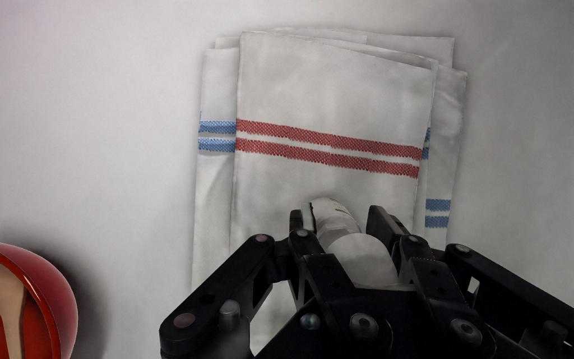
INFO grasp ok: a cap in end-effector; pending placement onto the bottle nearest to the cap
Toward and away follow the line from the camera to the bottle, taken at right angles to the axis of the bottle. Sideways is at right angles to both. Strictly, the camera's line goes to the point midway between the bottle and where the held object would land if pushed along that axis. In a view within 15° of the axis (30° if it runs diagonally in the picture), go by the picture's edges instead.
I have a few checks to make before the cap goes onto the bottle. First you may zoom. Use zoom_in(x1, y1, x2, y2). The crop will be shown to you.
zoom_in(280, 170, 430, 320)
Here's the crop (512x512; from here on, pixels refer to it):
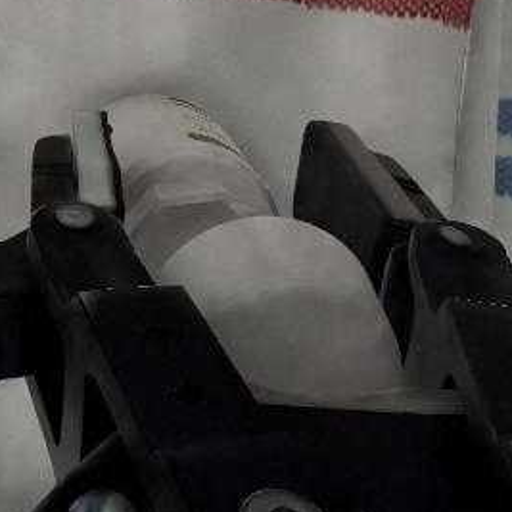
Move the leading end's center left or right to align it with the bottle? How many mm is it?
2.7 mm left
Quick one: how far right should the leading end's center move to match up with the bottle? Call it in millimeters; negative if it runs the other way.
-2.7
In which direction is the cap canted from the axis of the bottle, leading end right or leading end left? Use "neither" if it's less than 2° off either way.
right
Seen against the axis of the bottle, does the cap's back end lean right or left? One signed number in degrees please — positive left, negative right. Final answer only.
4
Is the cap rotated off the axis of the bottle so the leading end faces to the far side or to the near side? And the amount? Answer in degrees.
6° to the near side
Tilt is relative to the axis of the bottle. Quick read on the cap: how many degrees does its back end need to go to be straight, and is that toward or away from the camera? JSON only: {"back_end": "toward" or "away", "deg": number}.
{"back_end": "toward", "deg": 6}
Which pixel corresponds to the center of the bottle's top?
(199, 271)
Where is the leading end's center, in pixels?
(256, 333)
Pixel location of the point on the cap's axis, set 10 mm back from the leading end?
(276, 374)
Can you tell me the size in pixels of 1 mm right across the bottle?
5.9
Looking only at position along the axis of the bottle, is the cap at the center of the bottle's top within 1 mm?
no
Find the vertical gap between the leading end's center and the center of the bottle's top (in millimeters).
30.1
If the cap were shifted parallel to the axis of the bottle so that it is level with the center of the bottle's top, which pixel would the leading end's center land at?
(213, 264)
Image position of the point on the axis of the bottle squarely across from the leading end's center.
(239, 342)
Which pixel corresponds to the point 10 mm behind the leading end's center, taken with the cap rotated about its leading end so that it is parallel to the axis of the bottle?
(276, 364)
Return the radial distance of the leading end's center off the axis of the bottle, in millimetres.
2.7
